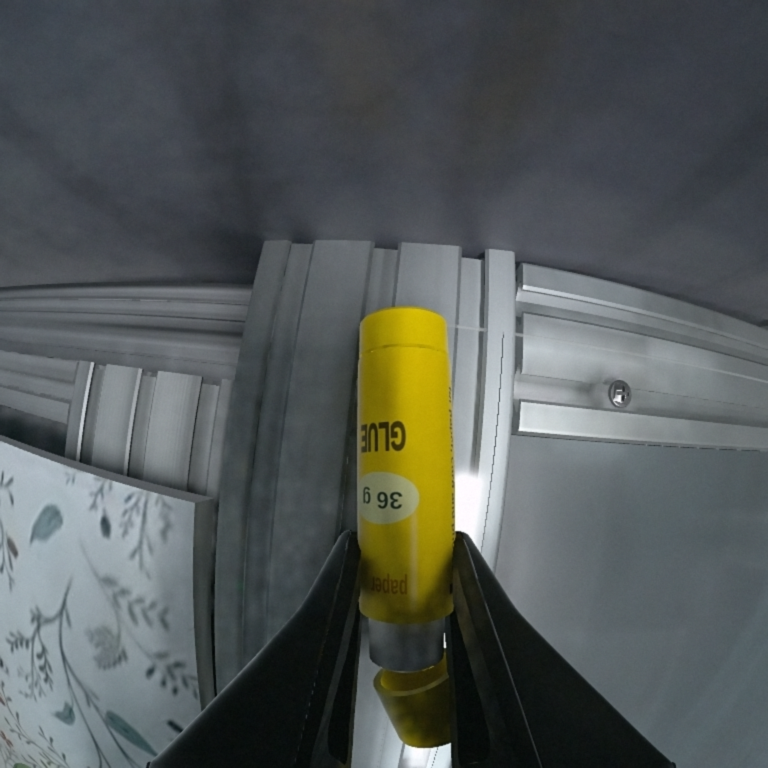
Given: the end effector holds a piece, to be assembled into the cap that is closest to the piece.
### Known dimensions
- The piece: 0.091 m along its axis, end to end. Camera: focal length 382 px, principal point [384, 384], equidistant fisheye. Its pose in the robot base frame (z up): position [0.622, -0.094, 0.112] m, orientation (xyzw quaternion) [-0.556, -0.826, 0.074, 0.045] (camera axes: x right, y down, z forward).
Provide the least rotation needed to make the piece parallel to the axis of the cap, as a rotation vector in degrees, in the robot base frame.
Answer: [-1, 0, 19]

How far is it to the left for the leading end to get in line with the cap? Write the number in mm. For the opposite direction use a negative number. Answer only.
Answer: -1.0

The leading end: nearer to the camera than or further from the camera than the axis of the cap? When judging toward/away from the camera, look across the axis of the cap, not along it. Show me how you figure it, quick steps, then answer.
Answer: Leading end at [406, 657], cap at [415, 670]
Gap along the axis ≈ 7.9 mm
Pushed straight in, it lands at [415, 679]
Its miss has a component of 8.8 px nearer to the camera
Scale that way ≈ 1.65 px/mm
Offset = 8.8 / 1.65 = 5.3 mm
=> nearer

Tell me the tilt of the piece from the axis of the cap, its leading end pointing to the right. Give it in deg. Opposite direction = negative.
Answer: -19

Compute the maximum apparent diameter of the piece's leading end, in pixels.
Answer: 74 px

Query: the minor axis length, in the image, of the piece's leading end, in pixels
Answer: 32 px

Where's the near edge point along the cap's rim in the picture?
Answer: [423, 686]

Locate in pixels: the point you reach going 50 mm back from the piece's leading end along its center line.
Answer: [406, 477]

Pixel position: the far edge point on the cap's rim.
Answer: [409, 655]

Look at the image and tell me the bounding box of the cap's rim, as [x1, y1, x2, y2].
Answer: [380, 651, 451, 691]

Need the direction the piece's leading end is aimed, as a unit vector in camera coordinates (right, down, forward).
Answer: [0.01, 0.97, -0.24]

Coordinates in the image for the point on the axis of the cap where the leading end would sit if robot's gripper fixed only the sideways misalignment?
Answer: [406, 648]
